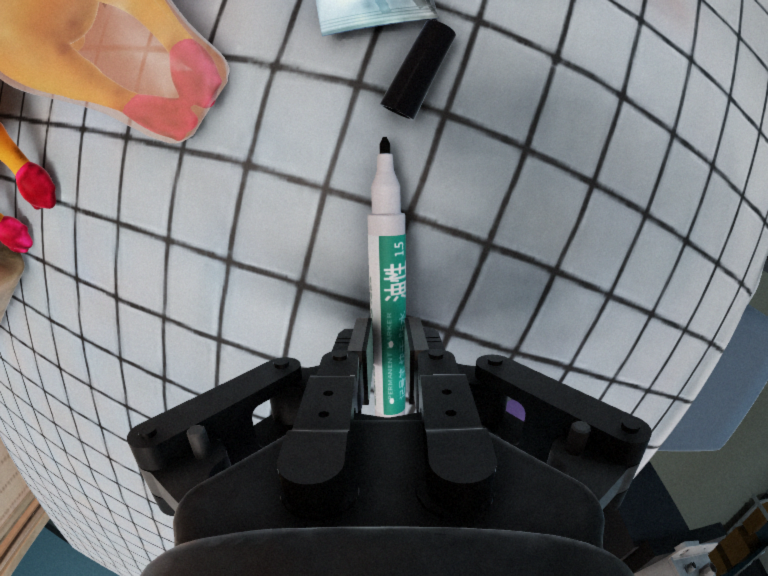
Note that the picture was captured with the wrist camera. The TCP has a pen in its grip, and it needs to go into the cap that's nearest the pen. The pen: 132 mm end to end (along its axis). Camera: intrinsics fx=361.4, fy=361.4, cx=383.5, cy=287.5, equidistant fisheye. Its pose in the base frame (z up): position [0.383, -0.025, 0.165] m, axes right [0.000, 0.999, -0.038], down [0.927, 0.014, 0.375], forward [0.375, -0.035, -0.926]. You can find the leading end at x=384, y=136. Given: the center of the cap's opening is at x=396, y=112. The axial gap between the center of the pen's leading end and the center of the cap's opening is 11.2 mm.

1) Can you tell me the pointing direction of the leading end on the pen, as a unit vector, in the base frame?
[-0.99, -0.03, -0.11]

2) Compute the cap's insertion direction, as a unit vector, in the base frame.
[-0.90, 0.43, 0.00]

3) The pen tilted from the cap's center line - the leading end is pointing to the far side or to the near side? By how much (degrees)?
9° to the far side

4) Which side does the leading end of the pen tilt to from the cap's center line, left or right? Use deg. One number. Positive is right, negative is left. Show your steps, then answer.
Leading end at x=384, y=136
50 mm back along its center line: x=387, y=258
If it were straight, that would be at x=334, y=244
The difference has a component of 53.2 px right
At about 2.37 px/mm, that's 53.2 / 2.37 = 22.4 mm
Its tail end leans asin(22.4 / 50) = 27° that way, so its leading end points left
Final answer: -27

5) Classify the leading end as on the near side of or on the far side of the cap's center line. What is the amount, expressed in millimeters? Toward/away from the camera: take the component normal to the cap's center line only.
Unclear from this view: somewhere between 6.0 mm to the near side and 13.0 mm to the far side. I'd look again from closer, or from another side.

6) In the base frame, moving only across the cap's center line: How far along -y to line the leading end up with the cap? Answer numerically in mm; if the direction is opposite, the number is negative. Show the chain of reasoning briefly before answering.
Move right ≈ -0.1 mm, along [0.43, 0.90, -0.05]
Move to the far side ≈ 0.4 mm, along [-0.02, -0.04, -1.00]
y: -0.1 × 0.9 + 0.4 × -0.04 = -0.1 mm
Final answer: 0.1

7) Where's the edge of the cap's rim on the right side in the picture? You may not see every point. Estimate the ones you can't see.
x=410, y=118

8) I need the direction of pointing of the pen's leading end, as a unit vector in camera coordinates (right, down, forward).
[-0.02, -0.96, -0.27]

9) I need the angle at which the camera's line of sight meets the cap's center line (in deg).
85

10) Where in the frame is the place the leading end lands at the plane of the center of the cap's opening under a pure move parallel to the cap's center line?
x=396, y=112

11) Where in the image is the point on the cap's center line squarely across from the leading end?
x=384, y=136
